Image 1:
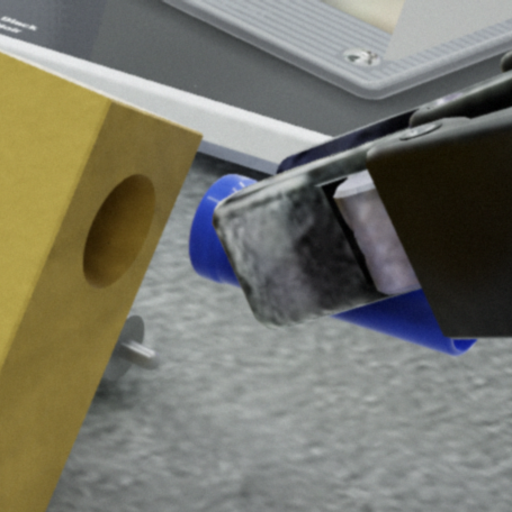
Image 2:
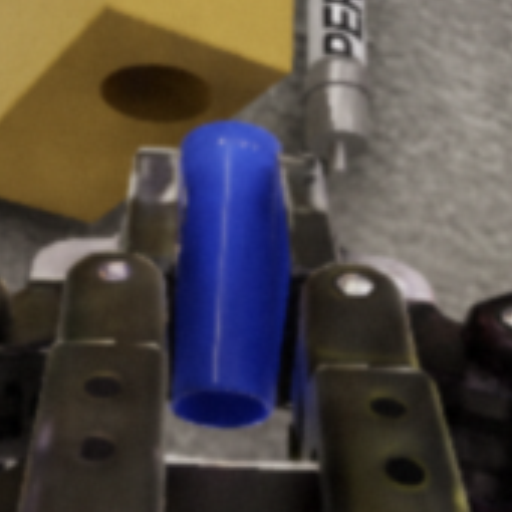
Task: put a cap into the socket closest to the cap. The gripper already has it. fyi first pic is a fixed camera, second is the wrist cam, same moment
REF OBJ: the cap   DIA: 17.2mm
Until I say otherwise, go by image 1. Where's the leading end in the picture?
(215, 224)
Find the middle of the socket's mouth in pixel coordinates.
(119, 231)
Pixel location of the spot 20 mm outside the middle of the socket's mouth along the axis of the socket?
(226, 280)
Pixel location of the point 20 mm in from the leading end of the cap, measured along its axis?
(325, 259)
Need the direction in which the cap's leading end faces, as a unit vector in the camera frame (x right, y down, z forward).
[-0.80, -0.30, 0.52]
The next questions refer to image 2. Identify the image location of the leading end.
(230, 148)
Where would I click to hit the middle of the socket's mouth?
(156, 94)
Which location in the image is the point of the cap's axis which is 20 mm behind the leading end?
(226, 254)
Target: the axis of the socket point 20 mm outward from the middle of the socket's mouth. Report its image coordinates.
(148, 201)
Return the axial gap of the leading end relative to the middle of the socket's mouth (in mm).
9.6 mm
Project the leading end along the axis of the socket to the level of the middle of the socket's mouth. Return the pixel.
(233, 98)
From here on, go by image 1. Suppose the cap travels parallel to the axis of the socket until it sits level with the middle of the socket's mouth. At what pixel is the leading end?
(165, 202)
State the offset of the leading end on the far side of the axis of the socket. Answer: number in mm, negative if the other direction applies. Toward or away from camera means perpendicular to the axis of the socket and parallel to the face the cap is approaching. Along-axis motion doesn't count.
10.8
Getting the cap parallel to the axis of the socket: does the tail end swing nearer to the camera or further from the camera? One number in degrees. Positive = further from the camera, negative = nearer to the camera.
3.2
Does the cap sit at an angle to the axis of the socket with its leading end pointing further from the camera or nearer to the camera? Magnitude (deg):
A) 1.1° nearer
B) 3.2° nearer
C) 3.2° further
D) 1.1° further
C
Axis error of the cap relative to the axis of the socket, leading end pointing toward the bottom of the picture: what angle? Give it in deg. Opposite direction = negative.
5.4
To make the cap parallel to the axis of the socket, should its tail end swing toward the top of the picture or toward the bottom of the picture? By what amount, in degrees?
Down, 5.4°
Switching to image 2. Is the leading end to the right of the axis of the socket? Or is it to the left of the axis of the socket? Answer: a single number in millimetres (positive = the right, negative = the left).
13.0
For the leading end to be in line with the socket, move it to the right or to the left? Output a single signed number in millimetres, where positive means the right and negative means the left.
-13.0
